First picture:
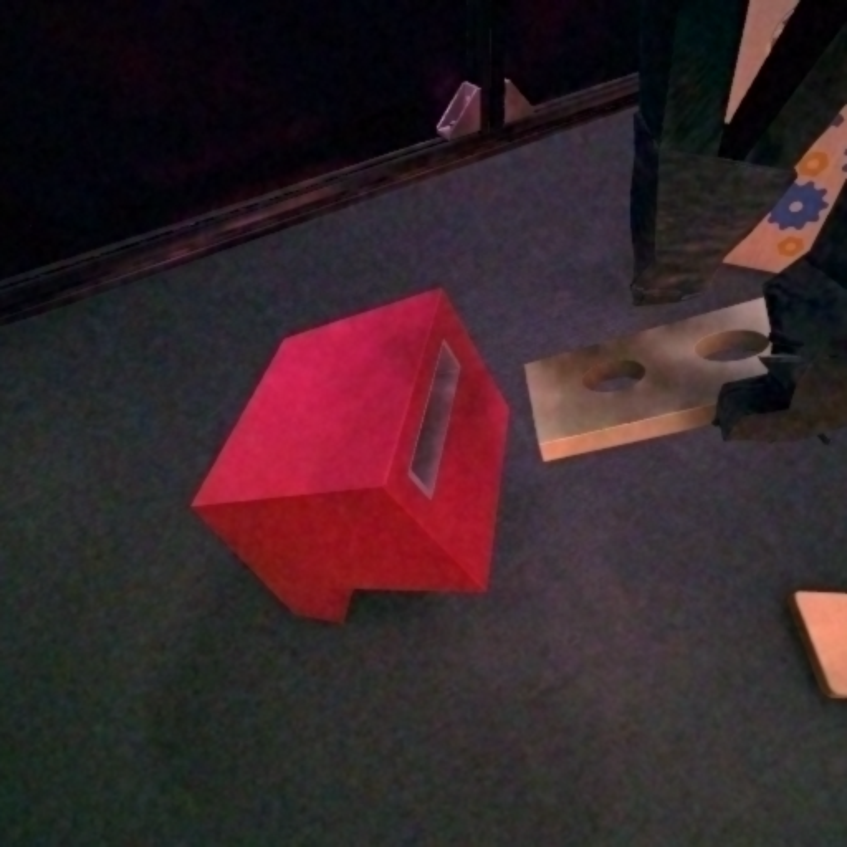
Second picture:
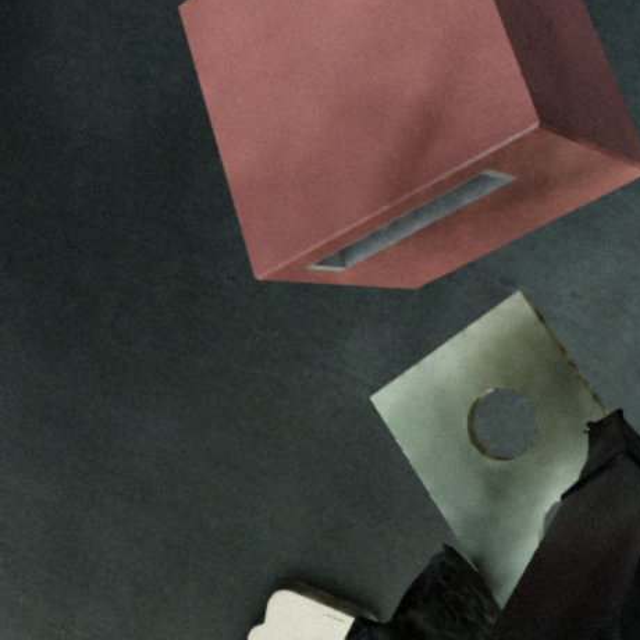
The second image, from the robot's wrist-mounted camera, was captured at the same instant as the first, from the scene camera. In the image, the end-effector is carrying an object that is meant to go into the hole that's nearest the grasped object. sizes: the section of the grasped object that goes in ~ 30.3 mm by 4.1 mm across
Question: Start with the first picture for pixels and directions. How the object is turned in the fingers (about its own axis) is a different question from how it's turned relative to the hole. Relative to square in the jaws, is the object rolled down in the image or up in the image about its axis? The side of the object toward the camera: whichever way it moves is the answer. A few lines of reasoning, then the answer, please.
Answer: Across its leading end, its midline runs from (529, 398) to (534, 415)
Square in the fingers, that would run from (529, 400) to (534, 414)
So it's rolled about 15° up in the image
So: up
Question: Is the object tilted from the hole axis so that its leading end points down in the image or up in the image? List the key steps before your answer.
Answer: Leading end at (532, 407)
30 mm back along its center line: (697, 365)
If it were straight, that would be at (707, 377)
The difference has a component of 13.3 px up in the image
At about 5.77 px/mm, that's 13.3 / 5.77 = 2.3 mm
Its tail end leans asin(2.3 / 30) = 4° that way, so its leading end points down in the image
So: down
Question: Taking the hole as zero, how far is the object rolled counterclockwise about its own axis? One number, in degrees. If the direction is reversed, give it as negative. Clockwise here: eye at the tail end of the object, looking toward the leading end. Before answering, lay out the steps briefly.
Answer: Across its leading end, its midline runs from (529, 398) to (534, 415)
Matched to the hole, that would run from (529, 400) to (534, 414)
So it's rolled about 14° clockwise
So: -14
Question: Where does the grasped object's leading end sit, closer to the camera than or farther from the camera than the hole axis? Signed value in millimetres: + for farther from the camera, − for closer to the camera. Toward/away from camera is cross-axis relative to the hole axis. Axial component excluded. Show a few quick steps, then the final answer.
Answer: The first picture: leading end at (532, 407), hole at (437, 412)
The second picture: leading end at (446, 343), hole at (409, 223)
Let g be the gap along the axis, d the offset away from the first picture's camera, and s the offset downward in the first picture
s ≈ 2.3 mm
In the first picture it looks 18.4 mm out along the axis: 0.89 g + 0.45 d - 0.01 s = 18.4
In the second picture it looks -0.3 mm across the axis (right is positive): 0.96 d - 0.28 s = -0.3
Solving: g = 20.5 mm, d = 0.4 mm
So: 0.4
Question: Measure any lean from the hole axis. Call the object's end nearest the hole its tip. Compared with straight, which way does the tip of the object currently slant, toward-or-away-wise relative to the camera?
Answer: Toward the camera
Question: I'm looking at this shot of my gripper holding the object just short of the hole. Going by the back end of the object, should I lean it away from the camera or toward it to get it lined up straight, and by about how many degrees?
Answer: Toward the camera, 14°
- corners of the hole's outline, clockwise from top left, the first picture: (443, 343), (459, 369), (431, 493), (410, 469)
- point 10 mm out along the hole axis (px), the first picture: (480, 405)
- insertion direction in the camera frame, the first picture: [-0.86, 0.15, 0.48]
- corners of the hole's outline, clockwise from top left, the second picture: (312, 264), (481, 173), (509, 181), (345, 267)
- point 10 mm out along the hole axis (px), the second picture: (427, 279)
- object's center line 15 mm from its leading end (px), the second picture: (498, 421)
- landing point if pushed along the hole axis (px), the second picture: (408, 228)
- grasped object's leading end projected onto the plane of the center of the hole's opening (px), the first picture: (440, 423)
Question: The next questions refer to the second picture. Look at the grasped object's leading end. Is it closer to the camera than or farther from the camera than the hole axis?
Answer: farther
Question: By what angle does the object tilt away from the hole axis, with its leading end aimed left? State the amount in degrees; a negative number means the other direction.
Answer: 14
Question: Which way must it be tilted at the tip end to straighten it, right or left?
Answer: right
